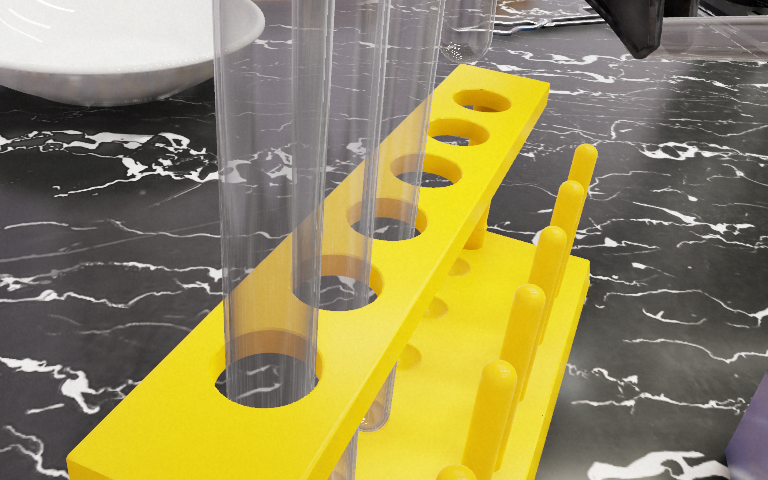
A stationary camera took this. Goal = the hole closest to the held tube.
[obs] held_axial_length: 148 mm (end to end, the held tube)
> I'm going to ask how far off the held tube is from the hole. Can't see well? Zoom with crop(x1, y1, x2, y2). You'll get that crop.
crop(310, 0, 580, 270)
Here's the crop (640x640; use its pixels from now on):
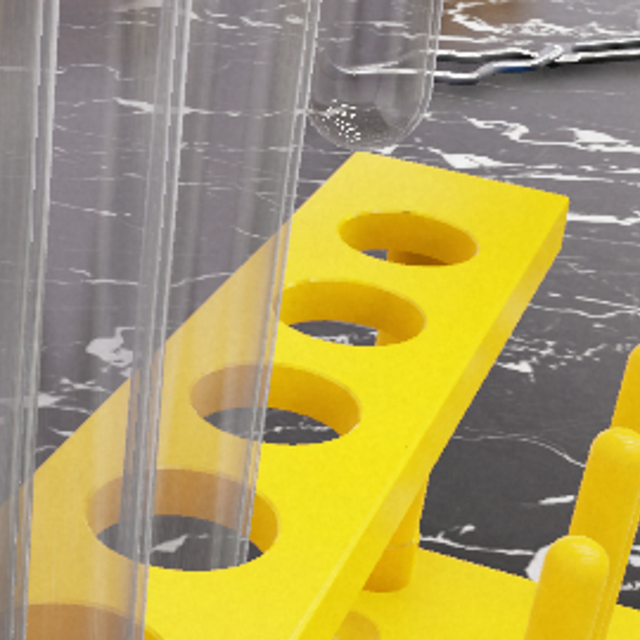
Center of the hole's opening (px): [275, 401]
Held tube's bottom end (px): [360, 146]
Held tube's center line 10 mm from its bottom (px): [368, 63]
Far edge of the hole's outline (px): [281, 363]
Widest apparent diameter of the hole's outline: 171 px
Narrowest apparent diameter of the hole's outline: 79 px
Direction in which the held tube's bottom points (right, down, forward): [-0.03, 0.79, 0.61]
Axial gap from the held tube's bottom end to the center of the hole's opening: 34.5 mm

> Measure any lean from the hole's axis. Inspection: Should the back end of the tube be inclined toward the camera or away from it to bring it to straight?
The back end should be inclined 5° away from the camera.

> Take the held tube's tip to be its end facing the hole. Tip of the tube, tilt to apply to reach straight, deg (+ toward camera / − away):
5°

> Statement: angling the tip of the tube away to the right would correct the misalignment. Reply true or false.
false
